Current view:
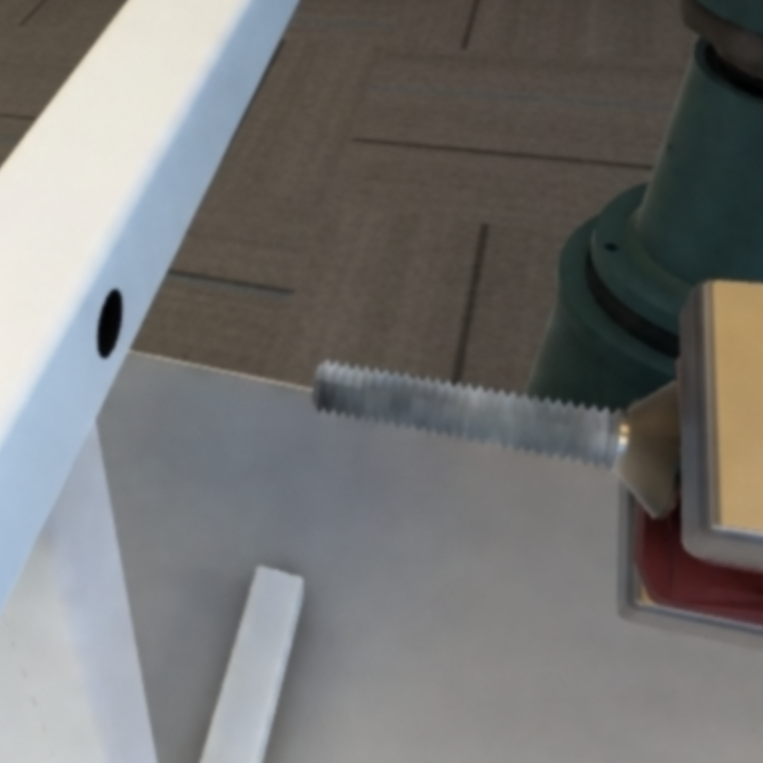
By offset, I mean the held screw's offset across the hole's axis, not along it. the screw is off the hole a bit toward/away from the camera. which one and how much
away, 4.7 mm
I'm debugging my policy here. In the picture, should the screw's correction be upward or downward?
Upward
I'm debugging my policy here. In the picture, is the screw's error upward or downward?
Downward
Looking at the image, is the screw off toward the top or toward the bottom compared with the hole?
It's off toward the bottom of the image.
